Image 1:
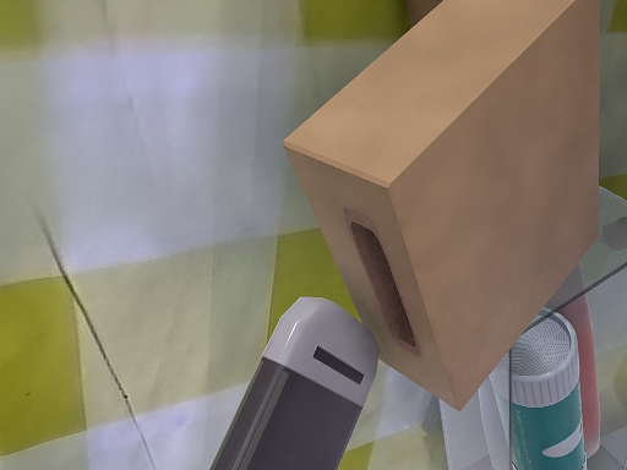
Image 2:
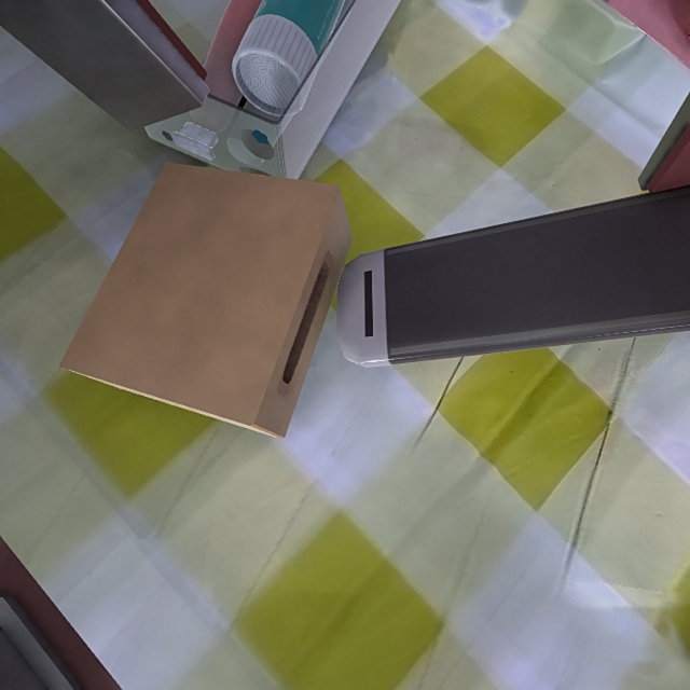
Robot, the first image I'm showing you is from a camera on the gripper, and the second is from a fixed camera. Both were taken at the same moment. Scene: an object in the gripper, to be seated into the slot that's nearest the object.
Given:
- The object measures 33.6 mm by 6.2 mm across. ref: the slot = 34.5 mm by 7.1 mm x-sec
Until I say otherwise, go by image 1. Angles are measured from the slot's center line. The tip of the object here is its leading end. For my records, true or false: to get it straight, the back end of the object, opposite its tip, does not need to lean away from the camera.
True
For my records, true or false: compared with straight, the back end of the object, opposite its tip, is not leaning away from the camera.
False
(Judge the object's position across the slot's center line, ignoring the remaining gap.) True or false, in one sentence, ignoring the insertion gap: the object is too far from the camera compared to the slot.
True, it is too far from the camera.
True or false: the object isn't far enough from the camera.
False
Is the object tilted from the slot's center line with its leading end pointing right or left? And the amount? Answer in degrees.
19 degrees left
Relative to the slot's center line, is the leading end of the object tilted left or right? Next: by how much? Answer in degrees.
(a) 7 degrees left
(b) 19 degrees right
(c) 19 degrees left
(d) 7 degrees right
c
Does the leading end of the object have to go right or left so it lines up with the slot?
right
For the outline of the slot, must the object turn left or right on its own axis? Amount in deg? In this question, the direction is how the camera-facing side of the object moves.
0 degrees
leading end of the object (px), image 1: (347, 315)
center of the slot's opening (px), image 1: (385, 290)
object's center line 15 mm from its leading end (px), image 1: (315, 388)
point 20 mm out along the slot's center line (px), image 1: (311, 370)
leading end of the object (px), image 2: (339, 312)
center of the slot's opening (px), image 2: (307, 321)
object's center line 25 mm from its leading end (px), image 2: (428, 297)
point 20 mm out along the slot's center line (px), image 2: (380, 337)
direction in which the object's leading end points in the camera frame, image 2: [-0.93, 0.13, 0.34]
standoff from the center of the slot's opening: 5.4 mm
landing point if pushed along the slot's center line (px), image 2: (321, 308)
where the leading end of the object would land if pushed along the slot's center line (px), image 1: (365, 296)
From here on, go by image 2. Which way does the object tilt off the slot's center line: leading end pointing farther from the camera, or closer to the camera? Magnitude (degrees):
5 degrees farther
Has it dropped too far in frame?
No
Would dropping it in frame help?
Yes
